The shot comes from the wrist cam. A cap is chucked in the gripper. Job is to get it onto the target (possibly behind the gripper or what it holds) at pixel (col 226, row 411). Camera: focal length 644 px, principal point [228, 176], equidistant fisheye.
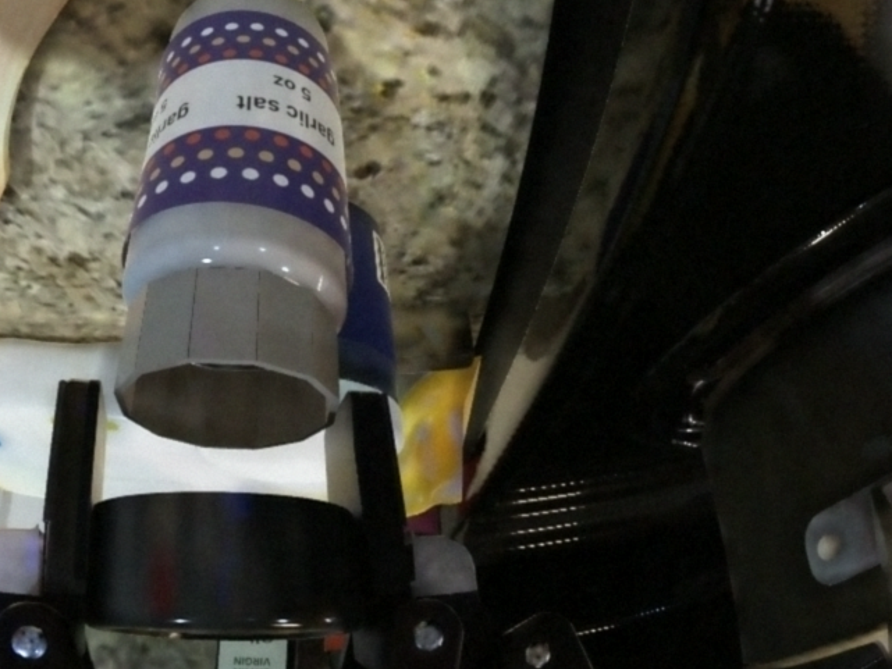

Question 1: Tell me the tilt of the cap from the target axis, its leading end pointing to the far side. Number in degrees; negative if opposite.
-1
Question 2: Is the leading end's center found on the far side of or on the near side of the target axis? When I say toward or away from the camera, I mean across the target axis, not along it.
far side
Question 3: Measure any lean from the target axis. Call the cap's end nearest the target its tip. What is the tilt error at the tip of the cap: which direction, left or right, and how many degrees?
Left, 5°
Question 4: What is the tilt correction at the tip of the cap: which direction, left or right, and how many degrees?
Right, 5°
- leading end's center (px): [219, 518]
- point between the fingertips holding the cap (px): [221, 399]
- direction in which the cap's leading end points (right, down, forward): [-0.02, -0.73, 0.68]
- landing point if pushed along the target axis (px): [225, 426]
